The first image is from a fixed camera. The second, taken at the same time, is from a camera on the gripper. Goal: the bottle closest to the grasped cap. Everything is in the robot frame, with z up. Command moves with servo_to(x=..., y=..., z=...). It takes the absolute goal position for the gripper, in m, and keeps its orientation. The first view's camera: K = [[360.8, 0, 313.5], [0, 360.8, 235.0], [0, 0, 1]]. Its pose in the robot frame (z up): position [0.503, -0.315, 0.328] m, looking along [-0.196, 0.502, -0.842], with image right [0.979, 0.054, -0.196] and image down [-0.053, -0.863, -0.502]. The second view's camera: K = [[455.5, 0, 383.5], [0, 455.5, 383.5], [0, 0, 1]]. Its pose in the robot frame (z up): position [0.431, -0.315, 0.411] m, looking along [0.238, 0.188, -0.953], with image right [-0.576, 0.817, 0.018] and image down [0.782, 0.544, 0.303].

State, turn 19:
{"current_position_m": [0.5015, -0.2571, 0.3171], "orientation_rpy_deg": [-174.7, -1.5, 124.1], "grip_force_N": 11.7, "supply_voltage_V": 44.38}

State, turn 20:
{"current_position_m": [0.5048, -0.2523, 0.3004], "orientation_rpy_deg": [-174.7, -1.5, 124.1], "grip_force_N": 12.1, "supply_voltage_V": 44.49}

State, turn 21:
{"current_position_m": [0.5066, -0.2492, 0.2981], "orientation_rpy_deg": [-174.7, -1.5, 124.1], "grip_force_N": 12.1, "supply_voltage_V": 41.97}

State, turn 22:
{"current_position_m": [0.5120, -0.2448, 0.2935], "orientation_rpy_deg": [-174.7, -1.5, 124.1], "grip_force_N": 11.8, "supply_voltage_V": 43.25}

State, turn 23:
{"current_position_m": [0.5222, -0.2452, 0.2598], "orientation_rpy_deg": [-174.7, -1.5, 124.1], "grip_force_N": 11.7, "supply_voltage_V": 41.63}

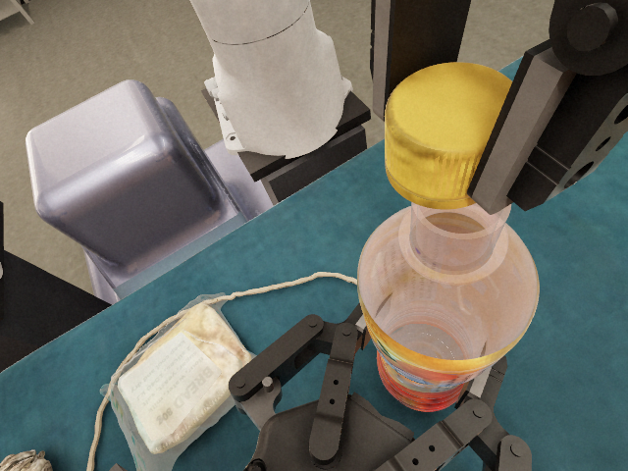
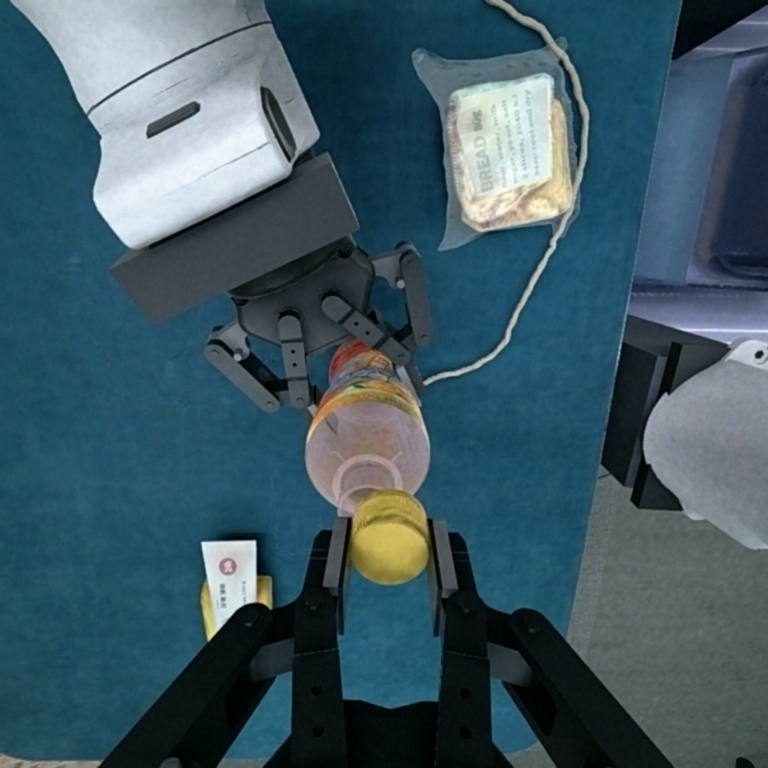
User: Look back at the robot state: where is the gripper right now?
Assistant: [0.5222, -0.2452, 0.2598]
